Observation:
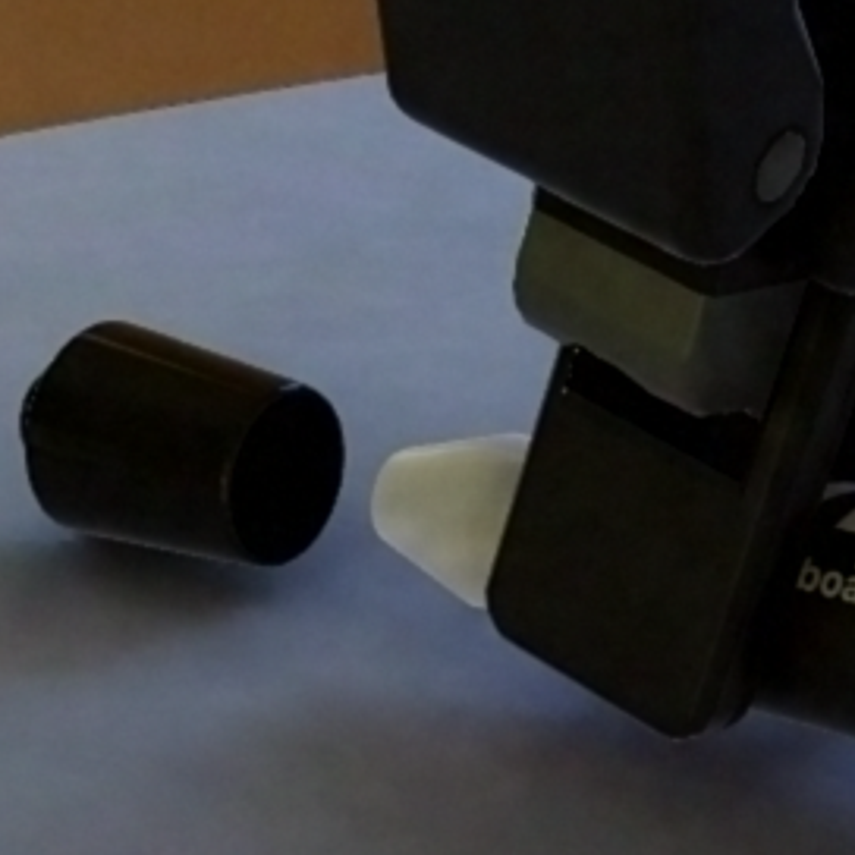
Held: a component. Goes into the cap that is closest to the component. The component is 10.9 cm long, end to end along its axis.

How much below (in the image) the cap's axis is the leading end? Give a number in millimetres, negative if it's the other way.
-1.1
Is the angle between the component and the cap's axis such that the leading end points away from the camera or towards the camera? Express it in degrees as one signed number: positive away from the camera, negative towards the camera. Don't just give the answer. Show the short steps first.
Leading end at (402, 496)
30 mm back along its center line: (706, 572)
If it were straight, that would be at (707, 579)
The difference has a component of 2.8 px towards the camera
At about 6.74 px/mm, that's 2.8 / 6.74 = 0.4 mm
Its tail end leans asin(0.4 / 30) = 1° that way, so its leading end points away from the camera
=> 1
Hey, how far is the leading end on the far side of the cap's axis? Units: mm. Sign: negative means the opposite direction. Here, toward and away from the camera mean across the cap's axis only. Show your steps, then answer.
Leading end at (402, 496), cap at (286, 477)
Gap along the axis ≈ 15.7 mm
Pushed straight in, it lands at (259, 456)
Its miss has a component of 31.5 px towards the camera
Scale that way ≈ 7.14 px/mm
Offset = 31.5 / 7.14 = 4.4 mm
=> -4.4
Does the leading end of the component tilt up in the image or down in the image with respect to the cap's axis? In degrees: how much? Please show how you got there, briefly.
Leading end at (402, 496)
30 mm back along its center line: (706, 572)
If it were straight, that would be at (707, 579)
The difference has a component of 6.1 px up in the image
At about 12.96 px/mm, that's 6.1 / 12.96 = 0.5 mm
Its tail end leans asin(0.5 / 30) = 1° that way, so its leading end points down in the image
=> 1° down
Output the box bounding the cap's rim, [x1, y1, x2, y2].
[230, 394, 339, 558]
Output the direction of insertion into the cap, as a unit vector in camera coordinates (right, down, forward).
[-0.73, -0.19, 0.66]
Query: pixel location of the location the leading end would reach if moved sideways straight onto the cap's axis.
(428, 516)
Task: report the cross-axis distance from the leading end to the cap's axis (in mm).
4.5
